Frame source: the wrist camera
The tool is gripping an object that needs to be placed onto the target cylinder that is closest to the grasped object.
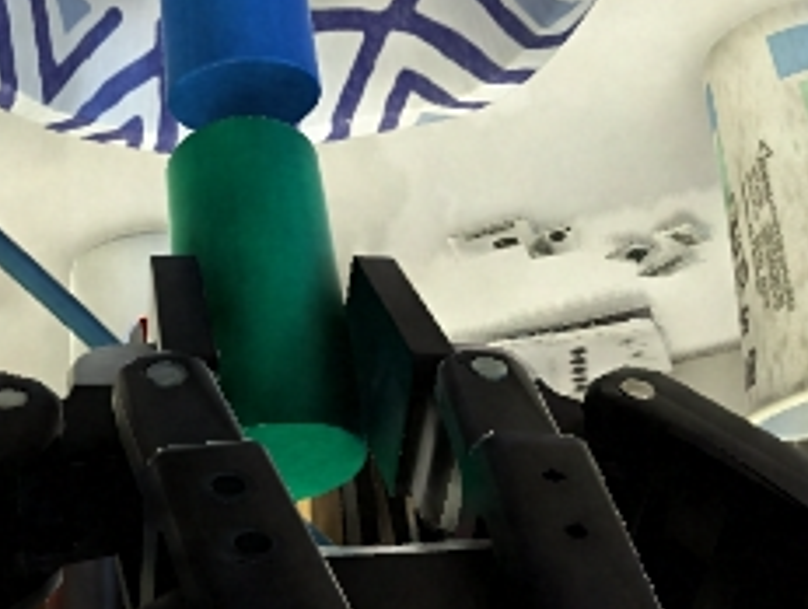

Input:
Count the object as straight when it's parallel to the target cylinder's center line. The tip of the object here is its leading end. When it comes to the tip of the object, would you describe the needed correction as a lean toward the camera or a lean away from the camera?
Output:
Toward
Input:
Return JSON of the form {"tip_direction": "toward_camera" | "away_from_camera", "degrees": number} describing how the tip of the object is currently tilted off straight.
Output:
{"tip_direction": "away_from_camera", "degrees": 15}
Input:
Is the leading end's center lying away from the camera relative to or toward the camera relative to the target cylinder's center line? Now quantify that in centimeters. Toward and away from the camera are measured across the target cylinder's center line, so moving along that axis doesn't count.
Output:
away, 0.18 cm
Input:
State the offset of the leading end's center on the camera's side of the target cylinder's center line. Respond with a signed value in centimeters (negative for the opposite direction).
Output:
-0.18
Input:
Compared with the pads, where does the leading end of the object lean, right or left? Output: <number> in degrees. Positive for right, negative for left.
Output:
0
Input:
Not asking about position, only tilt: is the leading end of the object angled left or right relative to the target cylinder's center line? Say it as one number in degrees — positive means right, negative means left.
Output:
-2
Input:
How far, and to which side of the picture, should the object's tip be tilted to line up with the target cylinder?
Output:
2° to the right
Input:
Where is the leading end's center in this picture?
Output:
(241, 167)
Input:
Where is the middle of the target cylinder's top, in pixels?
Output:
(244, 103)
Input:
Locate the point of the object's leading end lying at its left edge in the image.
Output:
(165, 176)
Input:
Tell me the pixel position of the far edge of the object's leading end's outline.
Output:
(246, 216)
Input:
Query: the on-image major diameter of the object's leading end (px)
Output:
153 px
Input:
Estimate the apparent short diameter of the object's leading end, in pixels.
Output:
103 px
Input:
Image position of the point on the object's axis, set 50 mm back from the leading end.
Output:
(269, 406)
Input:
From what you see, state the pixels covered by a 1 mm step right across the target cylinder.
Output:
5.3
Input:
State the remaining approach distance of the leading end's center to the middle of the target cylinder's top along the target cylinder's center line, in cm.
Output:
1.25 cm
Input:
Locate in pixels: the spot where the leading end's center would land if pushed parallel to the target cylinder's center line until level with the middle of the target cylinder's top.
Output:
(236, 108)
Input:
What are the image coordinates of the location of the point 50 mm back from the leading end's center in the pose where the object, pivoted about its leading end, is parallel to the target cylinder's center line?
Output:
(260, 437)
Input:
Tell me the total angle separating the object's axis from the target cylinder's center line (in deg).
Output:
15°
